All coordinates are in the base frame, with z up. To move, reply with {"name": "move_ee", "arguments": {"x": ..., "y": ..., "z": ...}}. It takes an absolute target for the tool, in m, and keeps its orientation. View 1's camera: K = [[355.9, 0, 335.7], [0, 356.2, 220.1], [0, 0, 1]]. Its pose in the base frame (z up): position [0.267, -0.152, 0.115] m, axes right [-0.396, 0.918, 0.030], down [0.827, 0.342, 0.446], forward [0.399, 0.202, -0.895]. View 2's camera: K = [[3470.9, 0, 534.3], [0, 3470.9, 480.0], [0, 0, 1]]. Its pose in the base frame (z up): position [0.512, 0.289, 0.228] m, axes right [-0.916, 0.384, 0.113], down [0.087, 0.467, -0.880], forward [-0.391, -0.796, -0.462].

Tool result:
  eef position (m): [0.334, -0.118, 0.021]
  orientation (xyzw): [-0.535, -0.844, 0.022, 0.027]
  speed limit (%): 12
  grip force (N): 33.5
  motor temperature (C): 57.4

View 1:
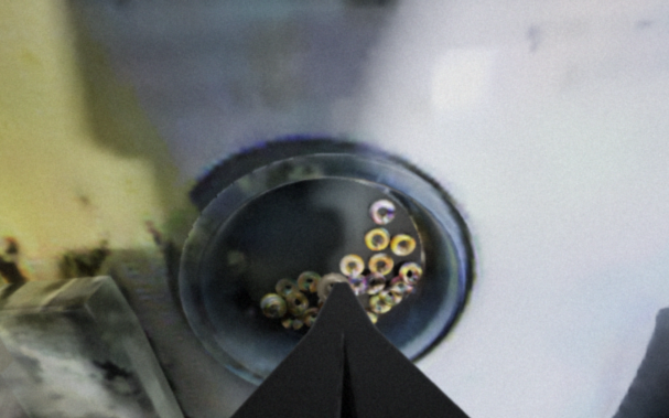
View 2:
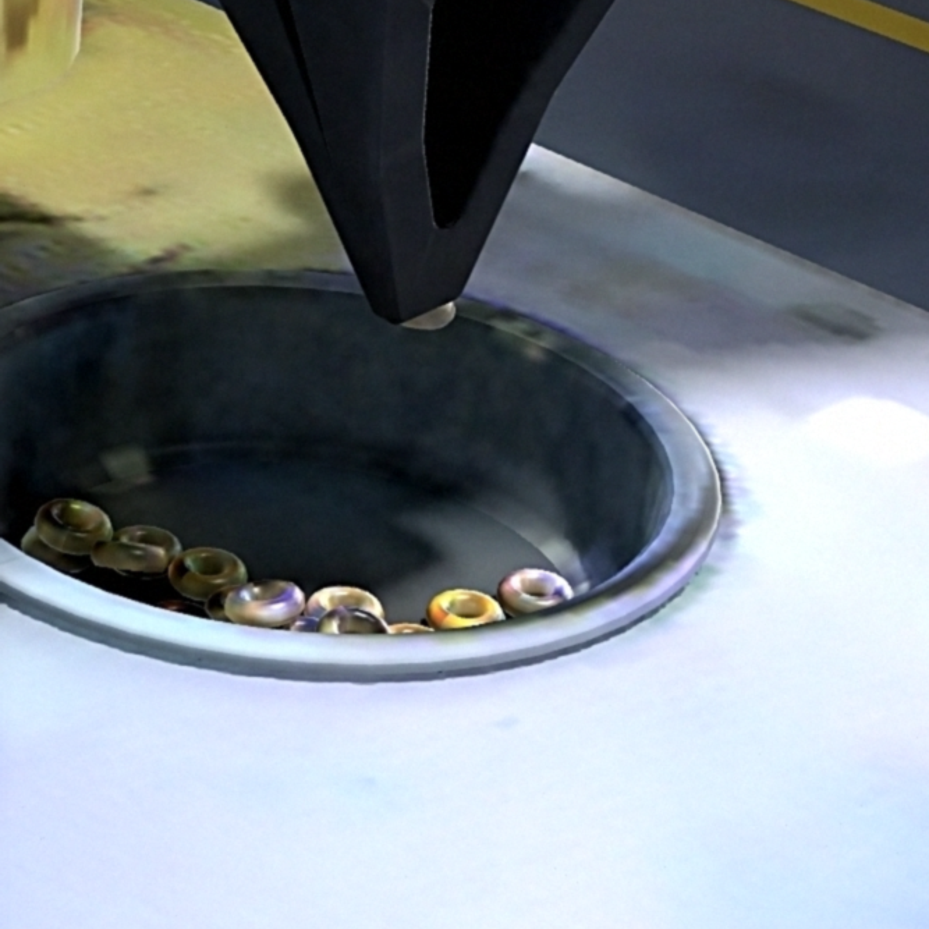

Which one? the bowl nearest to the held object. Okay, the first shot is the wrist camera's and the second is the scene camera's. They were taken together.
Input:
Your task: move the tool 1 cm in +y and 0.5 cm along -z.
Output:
{"name": "move_ee", "arguments": {"x": 0.334, "y": -0.108, "z": 0.016}}
